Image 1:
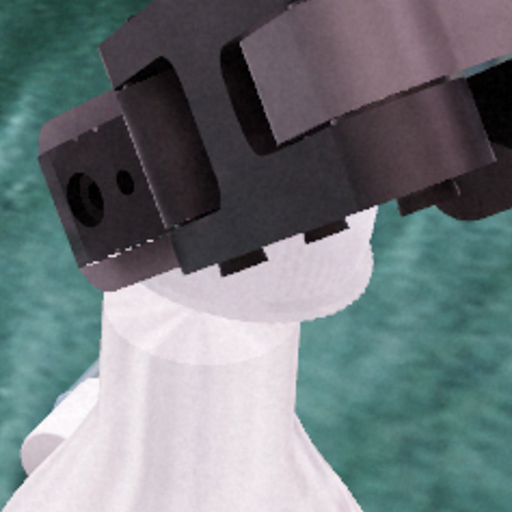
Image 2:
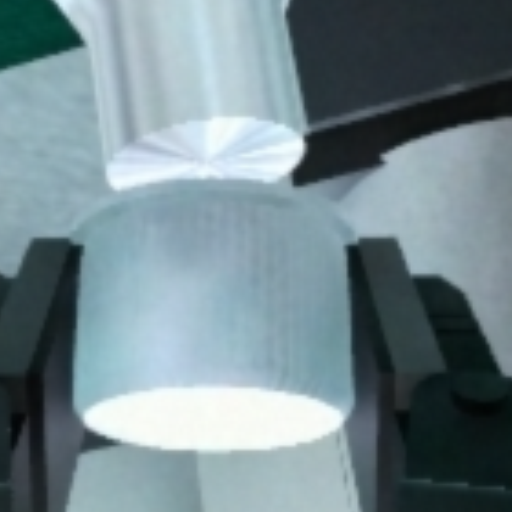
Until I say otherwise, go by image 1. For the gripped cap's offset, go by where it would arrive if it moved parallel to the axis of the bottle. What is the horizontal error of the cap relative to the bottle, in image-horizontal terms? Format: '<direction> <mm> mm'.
right 4.1 mm
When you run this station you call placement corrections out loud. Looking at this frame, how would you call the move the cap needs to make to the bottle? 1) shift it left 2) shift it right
1
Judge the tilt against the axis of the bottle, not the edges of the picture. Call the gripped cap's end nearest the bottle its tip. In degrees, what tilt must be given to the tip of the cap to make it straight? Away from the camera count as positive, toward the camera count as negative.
+5°
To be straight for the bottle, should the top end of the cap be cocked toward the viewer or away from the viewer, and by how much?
Toward the viewer, 5°
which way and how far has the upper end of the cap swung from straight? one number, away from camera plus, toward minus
+5°
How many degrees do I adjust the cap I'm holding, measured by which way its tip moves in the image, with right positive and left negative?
7°
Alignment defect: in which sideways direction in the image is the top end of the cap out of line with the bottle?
Right
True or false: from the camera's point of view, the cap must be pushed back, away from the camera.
True
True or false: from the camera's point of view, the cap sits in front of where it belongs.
True
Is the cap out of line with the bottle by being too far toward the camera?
Yes
